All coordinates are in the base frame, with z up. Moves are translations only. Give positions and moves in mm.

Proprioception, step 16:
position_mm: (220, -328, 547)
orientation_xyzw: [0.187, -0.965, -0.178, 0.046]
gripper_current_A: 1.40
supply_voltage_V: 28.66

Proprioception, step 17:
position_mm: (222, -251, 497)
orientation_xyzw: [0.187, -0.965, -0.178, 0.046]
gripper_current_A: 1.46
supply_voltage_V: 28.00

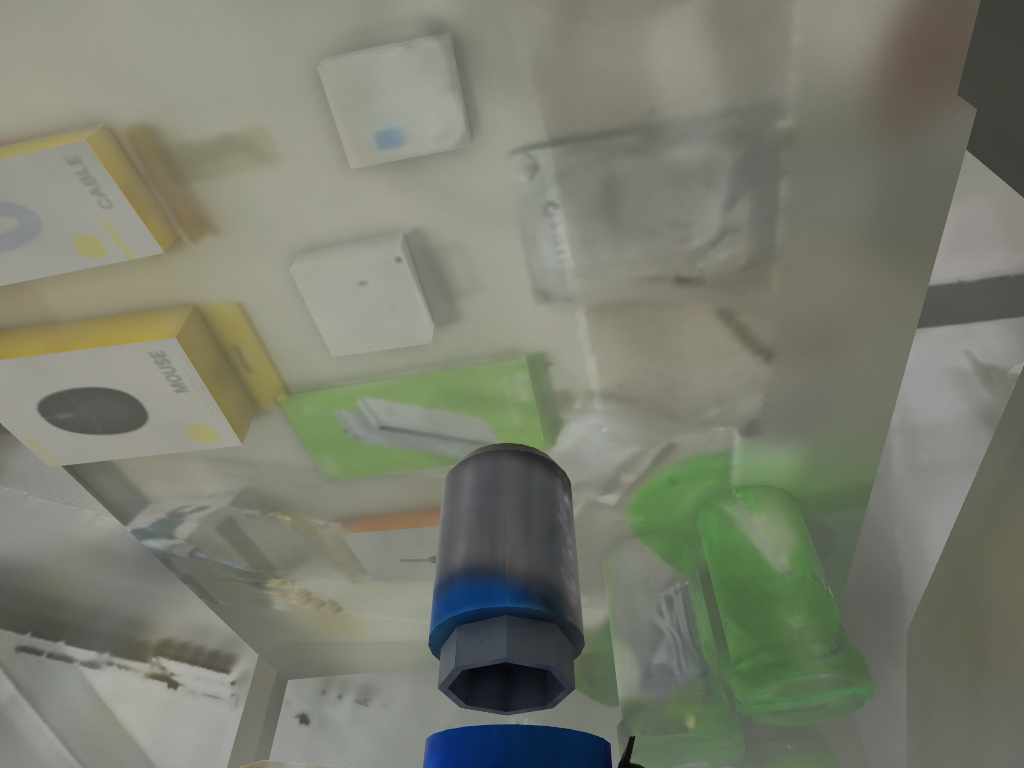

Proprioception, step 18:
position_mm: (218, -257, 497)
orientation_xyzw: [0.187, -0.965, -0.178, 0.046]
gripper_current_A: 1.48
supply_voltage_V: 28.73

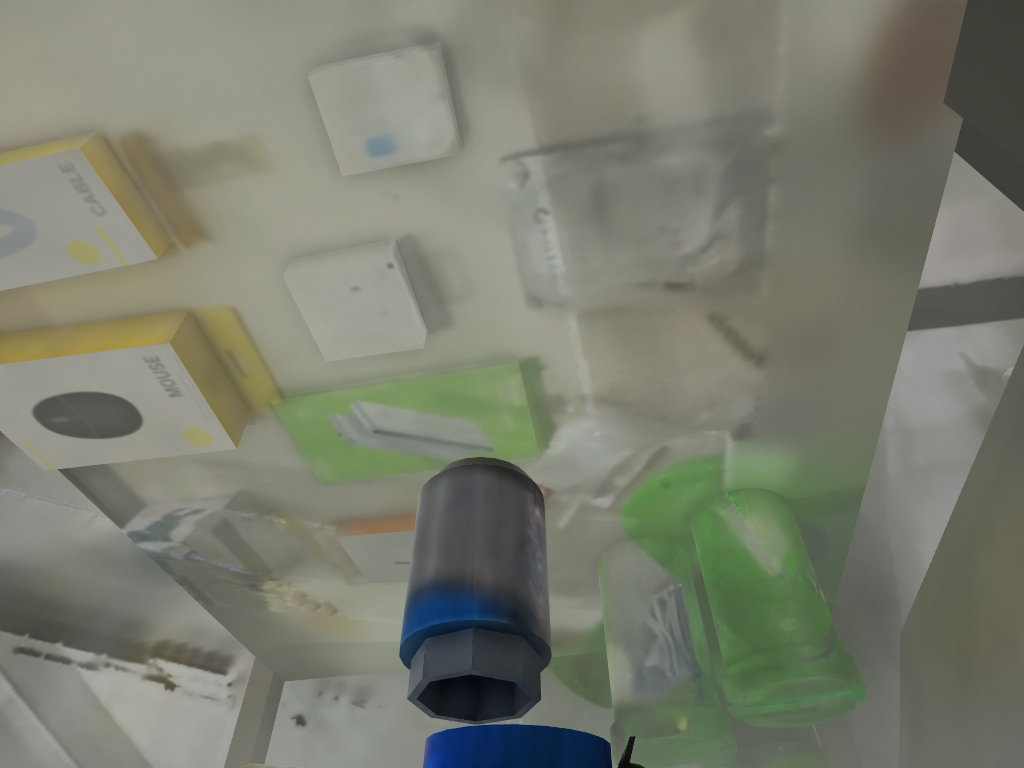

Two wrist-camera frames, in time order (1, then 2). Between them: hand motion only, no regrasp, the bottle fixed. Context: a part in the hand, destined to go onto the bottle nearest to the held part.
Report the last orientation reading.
[0.187, -0.965, -0.178, 0.046]
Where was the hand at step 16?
(220, -328, 547)
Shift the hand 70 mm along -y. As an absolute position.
(218, -327, 497)
